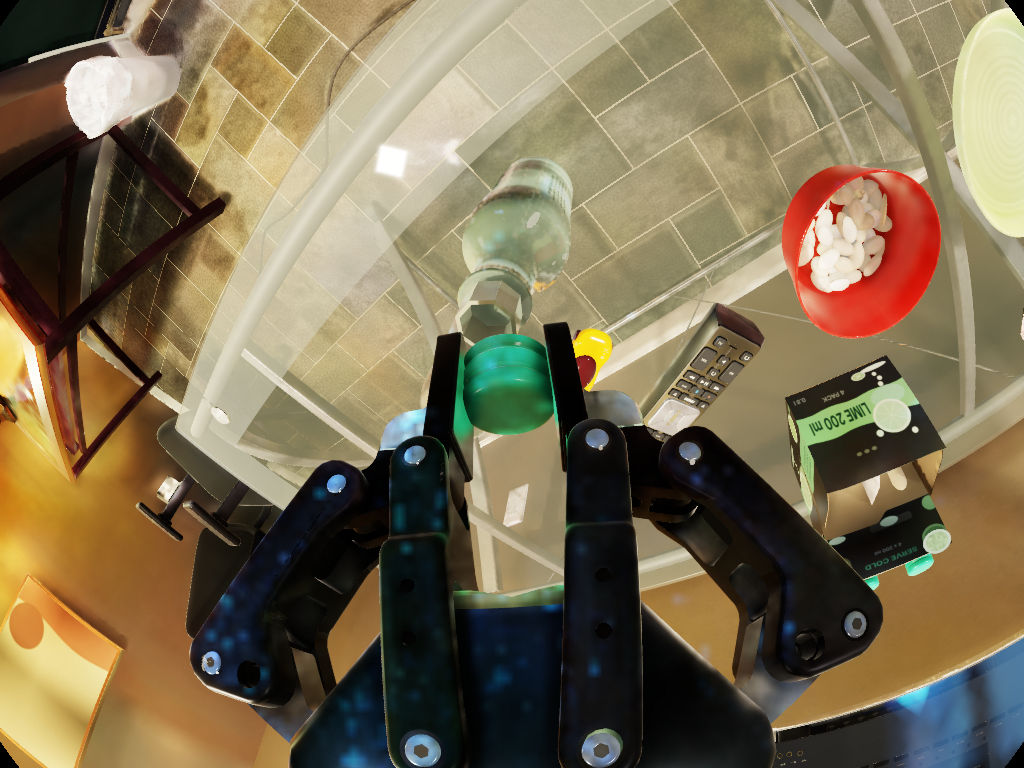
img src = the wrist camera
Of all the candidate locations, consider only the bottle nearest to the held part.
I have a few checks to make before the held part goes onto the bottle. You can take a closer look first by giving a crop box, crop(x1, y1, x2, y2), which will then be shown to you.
crop(430, 250, 620, 440)
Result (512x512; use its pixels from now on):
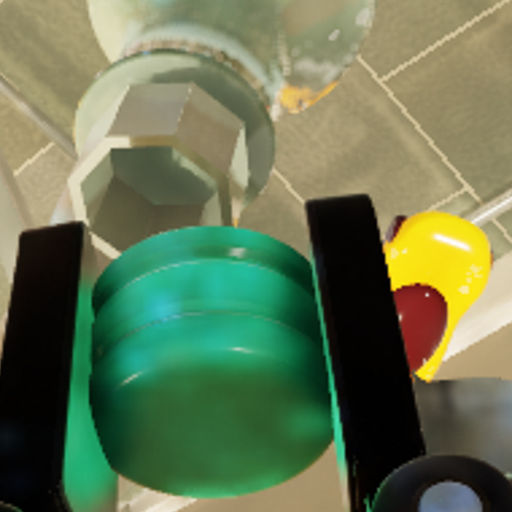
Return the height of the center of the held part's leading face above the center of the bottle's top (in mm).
16 mm
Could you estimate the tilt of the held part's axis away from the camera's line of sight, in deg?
47°
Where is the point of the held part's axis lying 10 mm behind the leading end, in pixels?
(211, 382)
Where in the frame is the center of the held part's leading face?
(208, 310)
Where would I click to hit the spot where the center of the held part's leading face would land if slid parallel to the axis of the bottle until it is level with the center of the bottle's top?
(229, 226)
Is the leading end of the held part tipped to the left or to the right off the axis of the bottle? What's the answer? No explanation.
Left
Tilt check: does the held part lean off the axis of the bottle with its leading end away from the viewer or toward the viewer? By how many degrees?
Toward, 6°
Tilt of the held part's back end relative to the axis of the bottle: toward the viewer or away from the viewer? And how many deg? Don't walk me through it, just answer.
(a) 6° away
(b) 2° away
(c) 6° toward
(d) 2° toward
a
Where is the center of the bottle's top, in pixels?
(151, 206)
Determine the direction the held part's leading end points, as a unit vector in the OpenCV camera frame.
[-0.04, -0.77, 0.64]
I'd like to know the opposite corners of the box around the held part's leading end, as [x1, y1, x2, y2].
[88, 222, 327, 385]
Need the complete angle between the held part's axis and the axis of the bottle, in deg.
14°
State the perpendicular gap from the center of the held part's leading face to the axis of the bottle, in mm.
10 mm
